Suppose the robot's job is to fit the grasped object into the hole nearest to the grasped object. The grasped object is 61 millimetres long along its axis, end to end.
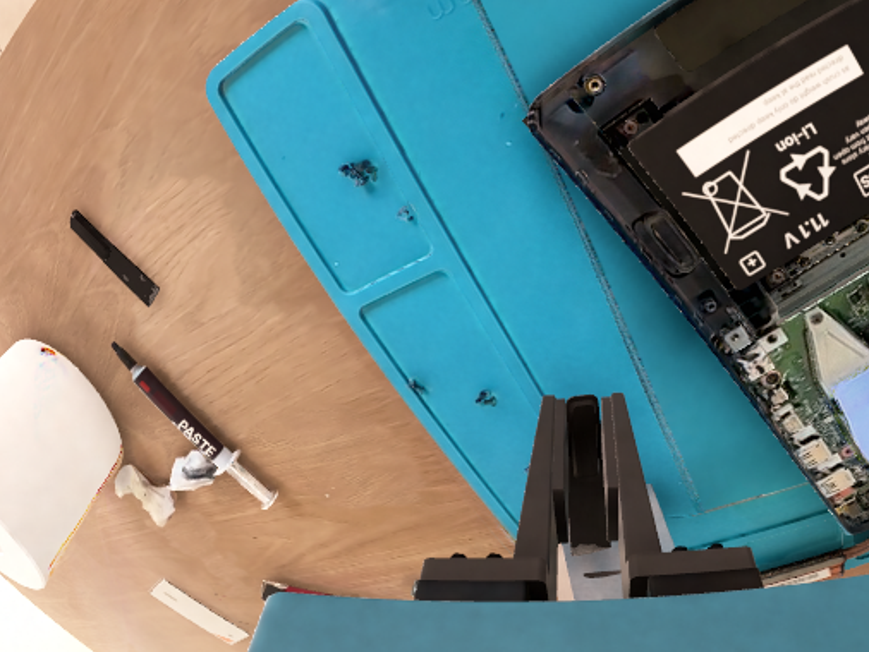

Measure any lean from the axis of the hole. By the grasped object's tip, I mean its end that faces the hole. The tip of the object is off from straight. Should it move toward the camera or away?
away

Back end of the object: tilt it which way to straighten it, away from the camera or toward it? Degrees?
Toward the camera, 17°

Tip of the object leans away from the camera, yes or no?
No

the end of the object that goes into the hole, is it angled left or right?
right

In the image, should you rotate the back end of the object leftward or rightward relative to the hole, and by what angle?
Rightward, 13°

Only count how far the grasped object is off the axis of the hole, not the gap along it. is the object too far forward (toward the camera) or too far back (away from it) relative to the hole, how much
too far forward, 1.8 mm

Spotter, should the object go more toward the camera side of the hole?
No

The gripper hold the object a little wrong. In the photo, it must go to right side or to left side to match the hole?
Right side

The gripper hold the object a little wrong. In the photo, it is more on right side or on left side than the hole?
Left side

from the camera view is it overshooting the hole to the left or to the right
to the left
